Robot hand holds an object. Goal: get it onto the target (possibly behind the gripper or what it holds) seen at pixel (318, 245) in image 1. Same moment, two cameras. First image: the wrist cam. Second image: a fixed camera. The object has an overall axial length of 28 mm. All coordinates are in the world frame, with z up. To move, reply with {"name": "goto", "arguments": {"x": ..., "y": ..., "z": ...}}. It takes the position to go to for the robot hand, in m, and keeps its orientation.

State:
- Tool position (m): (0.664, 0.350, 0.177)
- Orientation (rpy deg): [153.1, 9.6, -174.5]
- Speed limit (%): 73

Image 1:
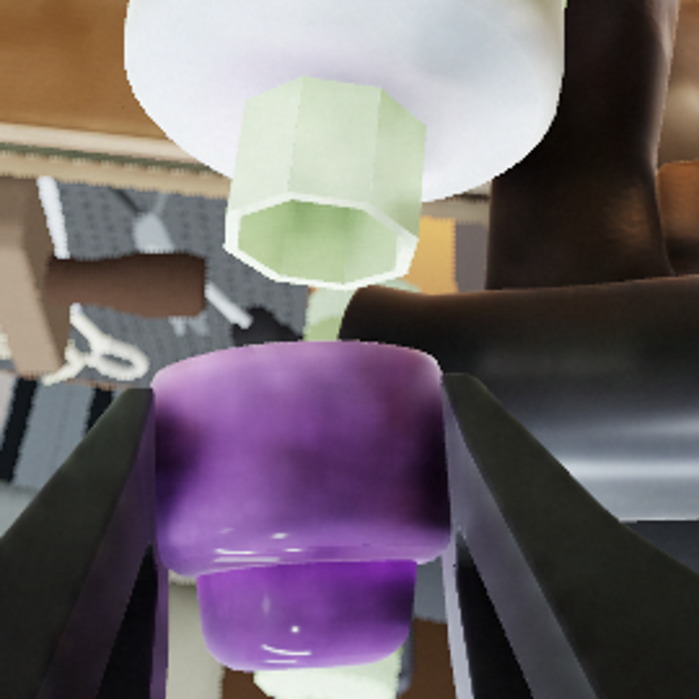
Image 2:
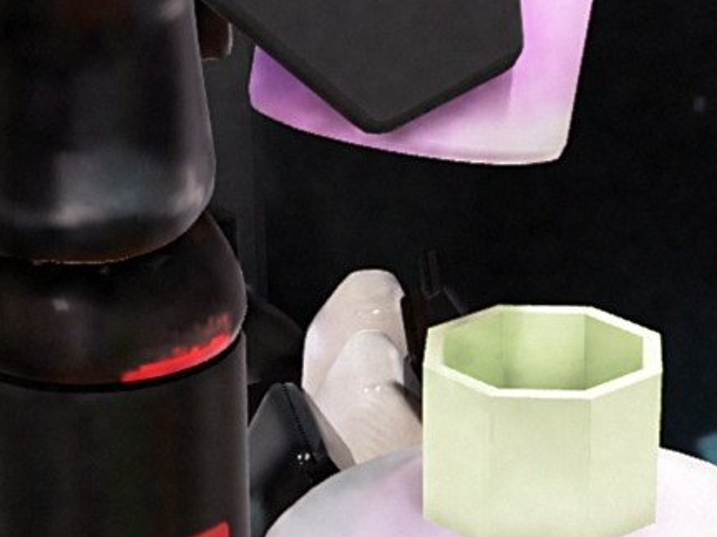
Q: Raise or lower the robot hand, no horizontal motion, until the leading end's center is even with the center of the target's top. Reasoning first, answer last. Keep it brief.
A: Now at (0.664, 0.350, 0.177)
Move by (0.000, 0.000, -0.021)
x: 0.664 + 0.000 = 0.664
y: 0.350 + 0.000 = 0.350
z: 0.177 - 0.021 = 0.156
Final answer: {"name": "goto", "arguments": {"x": 0.664, "y": 0.350, "z": 0.156}}
